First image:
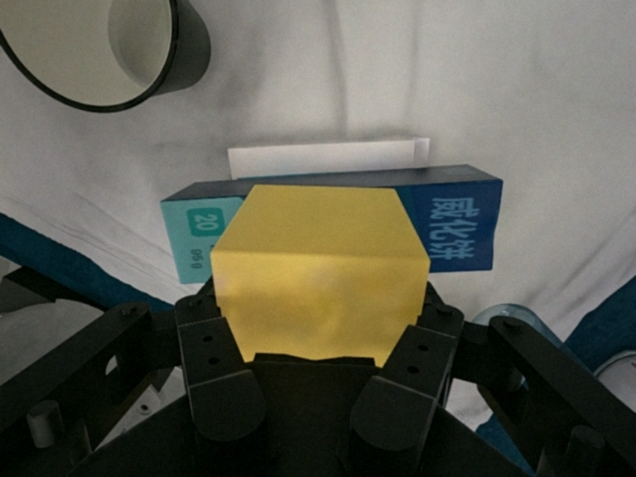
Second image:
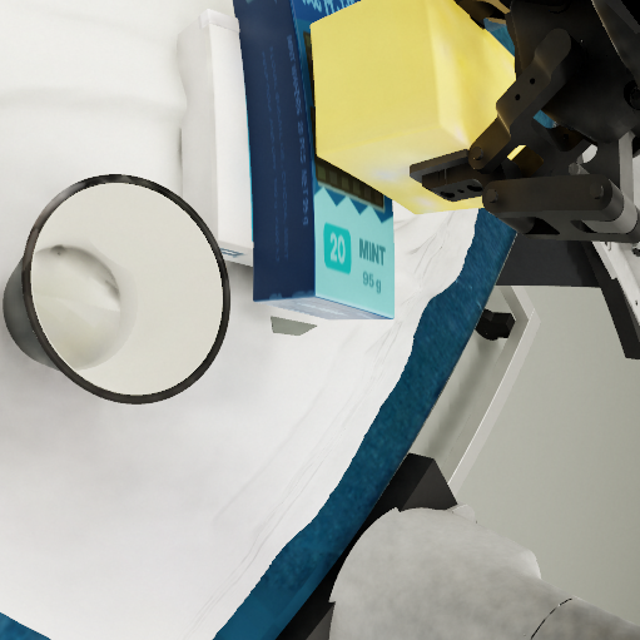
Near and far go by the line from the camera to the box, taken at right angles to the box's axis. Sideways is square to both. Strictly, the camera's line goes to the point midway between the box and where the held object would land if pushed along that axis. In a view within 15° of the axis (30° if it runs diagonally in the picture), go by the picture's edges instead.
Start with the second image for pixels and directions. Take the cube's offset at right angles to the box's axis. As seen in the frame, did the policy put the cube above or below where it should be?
Below
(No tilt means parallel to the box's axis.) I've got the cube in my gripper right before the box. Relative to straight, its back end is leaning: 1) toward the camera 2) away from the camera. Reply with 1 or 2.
2
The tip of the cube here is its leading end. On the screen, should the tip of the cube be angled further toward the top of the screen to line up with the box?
No
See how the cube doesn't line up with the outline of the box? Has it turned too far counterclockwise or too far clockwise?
clockwise
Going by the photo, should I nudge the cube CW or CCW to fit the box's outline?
Nudge it 6° CCW.
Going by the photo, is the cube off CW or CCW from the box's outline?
It's off 6° CW.
